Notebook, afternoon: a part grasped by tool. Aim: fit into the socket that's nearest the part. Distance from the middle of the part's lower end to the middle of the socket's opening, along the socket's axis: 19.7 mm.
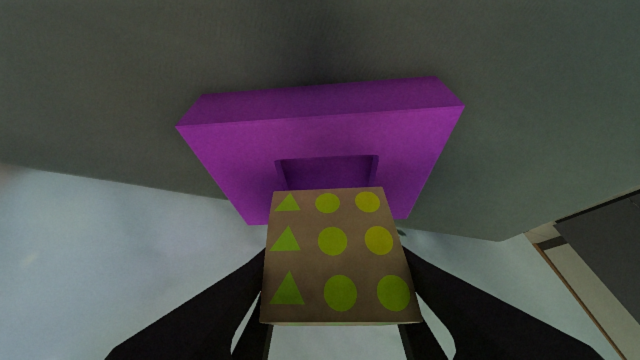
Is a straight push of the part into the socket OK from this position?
No. Swing the part's rear end 3° toward the viewer, pivoting on its leading end. Then guide it straight in.

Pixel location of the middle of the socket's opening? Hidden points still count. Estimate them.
(327, 190)

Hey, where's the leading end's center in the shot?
(329, 214)

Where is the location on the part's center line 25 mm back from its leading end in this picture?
(330, 255)

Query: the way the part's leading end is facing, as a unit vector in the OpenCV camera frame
[0.00, -0.79, 0.61]

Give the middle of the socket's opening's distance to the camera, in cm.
13.6 cm

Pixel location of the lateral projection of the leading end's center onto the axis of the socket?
(328, 214)

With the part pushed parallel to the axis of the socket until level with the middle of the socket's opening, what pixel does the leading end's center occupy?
(328, 189)
